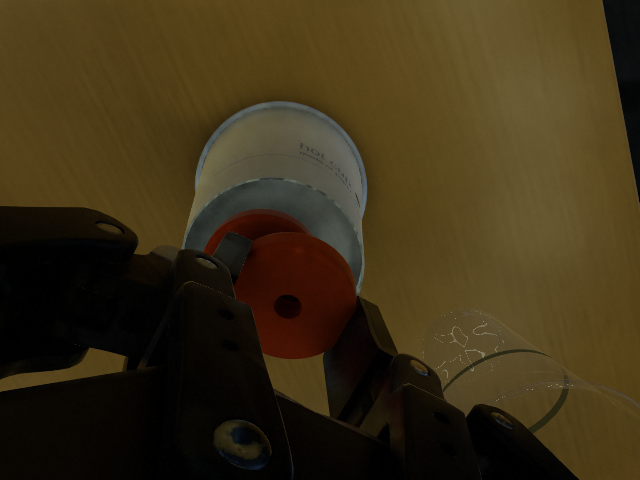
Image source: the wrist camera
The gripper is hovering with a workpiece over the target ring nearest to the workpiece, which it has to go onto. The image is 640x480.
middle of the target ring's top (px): (261, 274)
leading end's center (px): (291, 288)
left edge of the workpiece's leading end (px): (228, 279)
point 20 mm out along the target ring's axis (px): (256, 302)
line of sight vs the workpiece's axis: 32 degrees
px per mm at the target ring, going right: 3.3
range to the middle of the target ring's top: 16.4 cm
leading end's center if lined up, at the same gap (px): (259, 286)
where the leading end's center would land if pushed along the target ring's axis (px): (292, 276)
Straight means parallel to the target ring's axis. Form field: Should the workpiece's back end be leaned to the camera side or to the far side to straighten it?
The back end should be leaned 8° to the camera side.
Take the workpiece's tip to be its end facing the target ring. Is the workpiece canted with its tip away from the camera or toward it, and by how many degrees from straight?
Tip toward the camera, 8°
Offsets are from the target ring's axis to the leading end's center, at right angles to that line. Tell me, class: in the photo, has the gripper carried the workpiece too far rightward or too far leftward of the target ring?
It has carried it too far rightward.
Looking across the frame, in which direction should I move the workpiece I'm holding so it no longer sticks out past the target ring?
To the left.
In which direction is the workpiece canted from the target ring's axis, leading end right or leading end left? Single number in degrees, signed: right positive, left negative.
5
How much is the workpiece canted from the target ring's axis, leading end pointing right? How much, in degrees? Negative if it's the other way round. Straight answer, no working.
5
